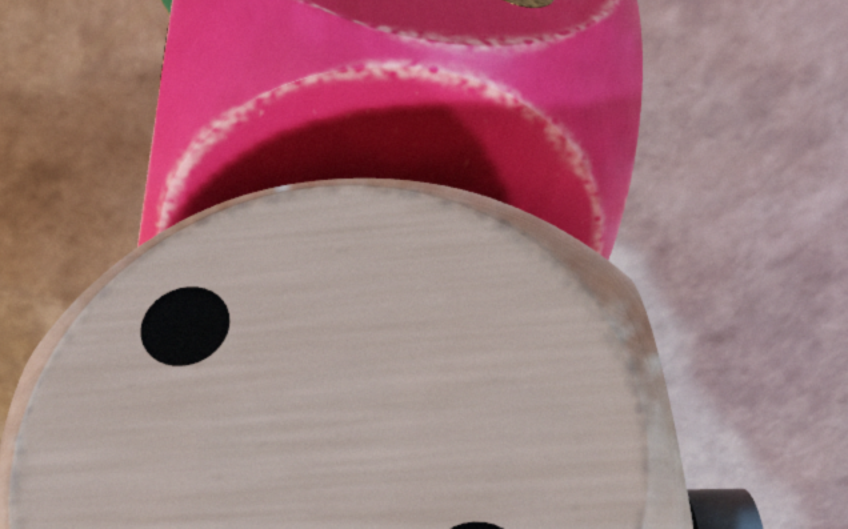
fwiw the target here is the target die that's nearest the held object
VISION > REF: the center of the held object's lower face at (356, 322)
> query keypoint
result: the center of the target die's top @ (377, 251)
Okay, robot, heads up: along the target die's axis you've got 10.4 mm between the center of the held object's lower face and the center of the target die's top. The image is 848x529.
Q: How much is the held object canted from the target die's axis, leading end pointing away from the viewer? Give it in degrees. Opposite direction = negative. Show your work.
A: If it were straight, the held object would be seen about 45° from end-on
It's seen about 58° from end-on
Its back end leans 58 - 45 = 13° away from the viewer, so its leading end points toward the viewer
=> -13
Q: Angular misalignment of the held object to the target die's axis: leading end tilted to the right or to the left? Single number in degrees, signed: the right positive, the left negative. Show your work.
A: Leading end at (356, 322)
10 mm back along its center line: (358, 415)
If it were straight, that would be at (359, 401)
The difference has a component of 0.9 px to the left
At about 10.92 px/mm, that's 0.9 / 10.92 = 0.1 mm
Its back end leans asin(0.1 / 10) = 1° that way, so its leading end points to the right
=> +1
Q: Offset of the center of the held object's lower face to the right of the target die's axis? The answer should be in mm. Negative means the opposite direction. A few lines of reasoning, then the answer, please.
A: Leading end at (356, 322), target die at (377, 251)
Gap along the axis ≈ 10.4 mm
Pushed straight on, it lands at (353, 250)
Its miss has a component of 23.5 px to the left
Scale that way ≈ 9.67 px/mm
Offset = 23.5 / 9.67 = 2.4 mm
=> -2.4
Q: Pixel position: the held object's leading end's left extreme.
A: (108, 330)
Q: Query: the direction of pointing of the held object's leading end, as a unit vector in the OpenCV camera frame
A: [0.01, -0.75, 0.66]
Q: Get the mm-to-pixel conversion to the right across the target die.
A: 9.7
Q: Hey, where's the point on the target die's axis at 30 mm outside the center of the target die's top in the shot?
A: (390, 488)
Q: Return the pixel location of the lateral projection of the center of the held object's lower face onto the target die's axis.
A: (381, 323)
